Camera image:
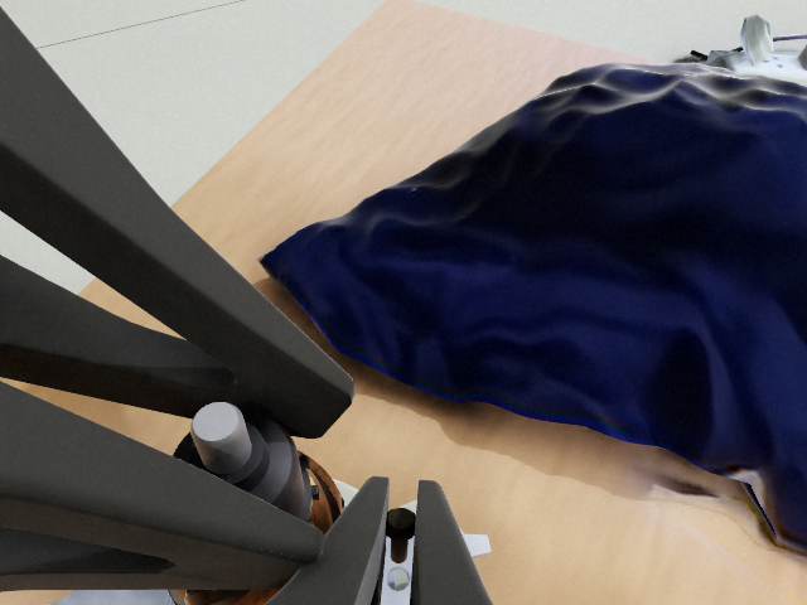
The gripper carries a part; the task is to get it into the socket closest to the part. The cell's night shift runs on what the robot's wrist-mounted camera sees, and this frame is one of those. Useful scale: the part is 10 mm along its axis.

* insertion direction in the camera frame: [-0.03, 0.65, 0.76]
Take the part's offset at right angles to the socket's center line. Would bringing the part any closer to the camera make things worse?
Yes
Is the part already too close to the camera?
Yes
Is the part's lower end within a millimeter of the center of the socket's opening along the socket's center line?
no
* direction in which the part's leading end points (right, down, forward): [-0.04, 0.83, 0.56]
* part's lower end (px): (398, 557)
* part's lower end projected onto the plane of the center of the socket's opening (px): (396, 589)
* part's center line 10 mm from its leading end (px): (400, 517)
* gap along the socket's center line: 16.4 mm
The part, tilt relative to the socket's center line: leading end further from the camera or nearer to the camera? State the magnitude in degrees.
nearer, 16°
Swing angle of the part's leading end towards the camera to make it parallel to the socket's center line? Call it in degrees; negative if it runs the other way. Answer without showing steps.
-16
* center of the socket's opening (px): (397, 578)
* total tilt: 16°
